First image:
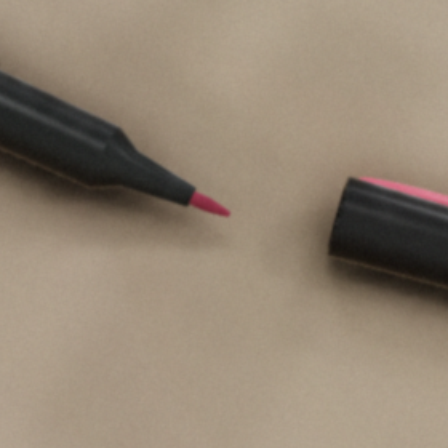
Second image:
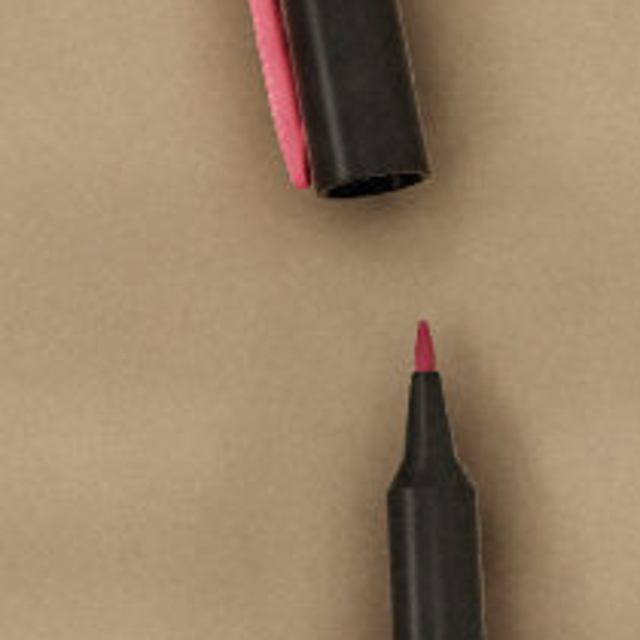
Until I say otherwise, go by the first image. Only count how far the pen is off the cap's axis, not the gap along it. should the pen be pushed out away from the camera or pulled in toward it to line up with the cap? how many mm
pulled in toward the camera, 1.5 mm
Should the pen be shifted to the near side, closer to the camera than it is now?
Yes
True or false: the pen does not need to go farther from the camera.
True
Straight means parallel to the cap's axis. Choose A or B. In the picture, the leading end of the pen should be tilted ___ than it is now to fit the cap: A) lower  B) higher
B
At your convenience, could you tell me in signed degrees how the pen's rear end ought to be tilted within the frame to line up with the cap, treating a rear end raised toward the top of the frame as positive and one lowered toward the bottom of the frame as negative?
-10°
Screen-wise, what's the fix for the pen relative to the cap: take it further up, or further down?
Take it further up on the screen.
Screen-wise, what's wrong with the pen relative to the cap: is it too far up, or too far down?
It's too far down on the screen.
